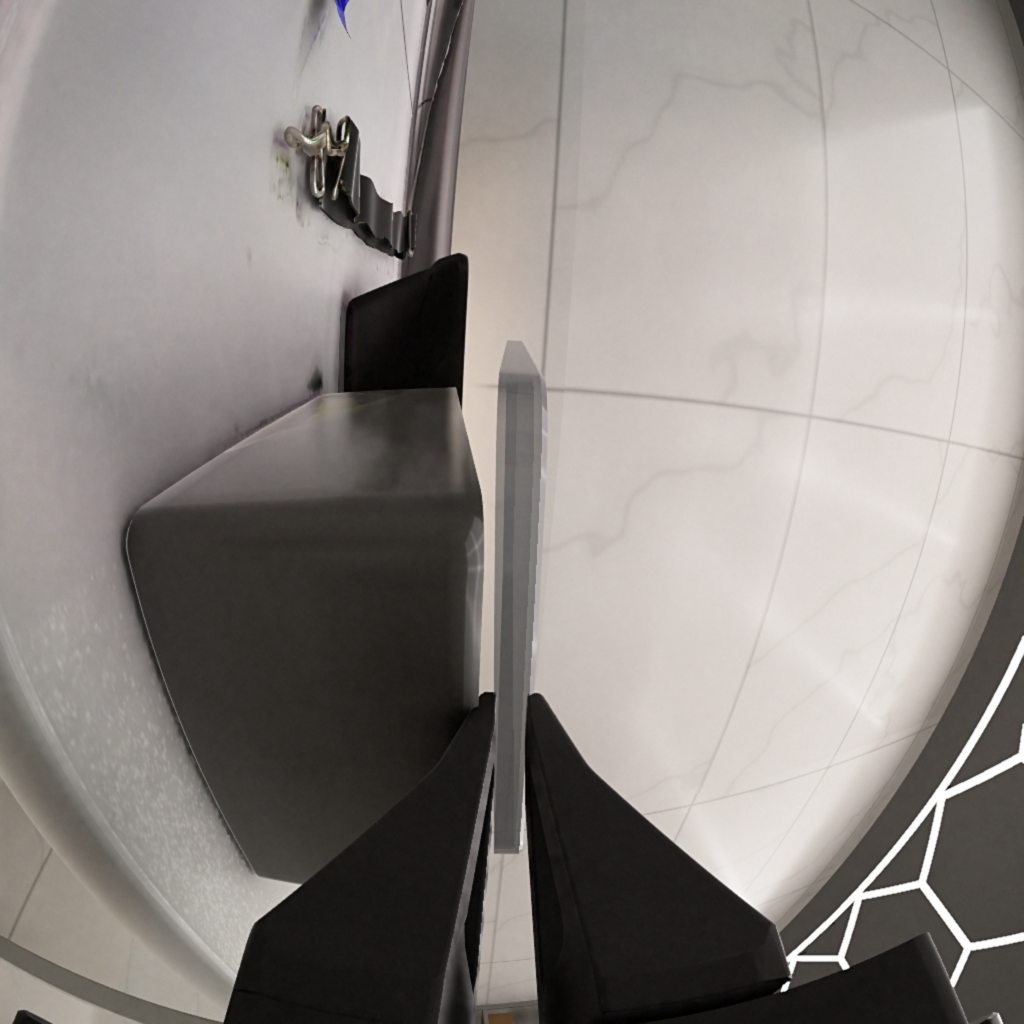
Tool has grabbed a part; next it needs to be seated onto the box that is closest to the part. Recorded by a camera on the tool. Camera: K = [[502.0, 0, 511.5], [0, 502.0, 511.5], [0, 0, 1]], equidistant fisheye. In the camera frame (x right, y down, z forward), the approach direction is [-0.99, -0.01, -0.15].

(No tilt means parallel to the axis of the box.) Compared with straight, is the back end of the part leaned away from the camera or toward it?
Toward the camera
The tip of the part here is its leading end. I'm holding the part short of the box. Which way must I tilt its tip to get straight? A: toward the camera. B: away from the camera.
A
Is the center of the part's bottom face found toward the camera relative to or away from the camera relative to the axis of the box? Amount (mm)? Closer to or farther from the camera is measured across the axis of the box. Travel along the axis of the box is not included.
Hard to tell from this view: somewhere between 6.0 mm toward and 18.0 mm away. A closer look or another angle would help.
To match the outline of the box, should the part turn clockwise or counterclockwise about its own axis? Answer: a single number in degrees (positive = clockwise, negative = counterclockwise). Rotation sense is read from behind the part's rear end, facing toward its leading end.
1
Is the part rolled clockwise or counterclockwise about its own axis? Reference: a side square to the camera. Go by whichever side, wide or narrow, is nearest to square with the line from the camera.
Counterclockwise
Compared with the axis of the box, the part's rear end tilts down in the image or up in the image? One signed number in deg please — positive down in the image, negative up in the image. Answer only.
1
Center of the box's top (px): [456, 589]
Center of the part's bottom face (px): [501, 533]
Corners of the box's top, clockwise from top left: [455, 384], [487, 511], [472, 912], [449, 609]
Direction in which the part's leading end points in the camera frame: [-1.00, -0.02, -0.01]
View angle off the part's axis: 89 deg
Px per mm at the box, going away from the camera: 0.2
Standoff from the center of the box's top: 17.5 mm
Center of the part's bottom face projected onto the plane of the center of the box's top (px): [457, 533]
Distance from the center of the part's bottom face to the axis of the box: 22.5 mm
